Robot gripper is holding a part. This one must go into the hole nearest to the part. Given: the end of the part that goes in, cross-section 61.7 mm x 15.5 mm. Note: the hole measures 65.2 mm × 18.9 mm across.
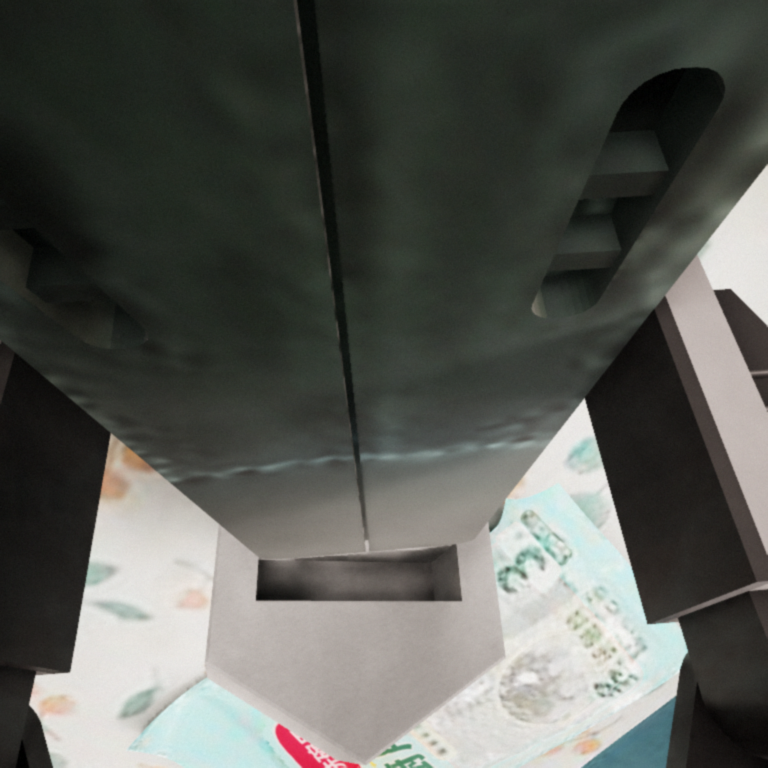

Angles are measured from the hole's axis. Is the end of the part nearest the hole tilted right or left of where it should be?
right

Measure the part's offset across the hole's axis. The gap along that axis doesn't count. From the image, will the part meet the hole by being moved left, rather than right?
No

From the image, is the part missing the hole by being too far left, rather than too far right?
Yes

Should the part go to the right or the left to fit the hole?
It should go to the right.

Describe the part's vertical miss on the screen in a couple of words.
Too far up

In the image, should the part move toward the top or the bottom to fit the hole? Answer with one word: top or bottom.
bottom

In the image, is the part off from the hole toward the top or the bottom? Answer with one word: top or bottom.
top

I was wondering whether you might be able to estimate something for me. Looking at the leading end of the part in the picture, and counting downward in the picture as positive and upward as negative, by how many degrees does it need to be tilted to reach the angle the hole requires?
+6°

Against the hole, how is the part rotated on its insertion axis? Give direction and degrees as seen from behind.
Anticlockwise 3°

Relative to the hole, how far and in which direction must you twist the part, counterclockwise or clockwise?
Twist it 3° clockwise.

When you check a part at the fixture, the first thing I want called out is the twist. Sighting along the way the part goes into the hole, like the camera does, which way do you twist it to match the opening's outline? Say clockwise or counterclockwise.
clockwise
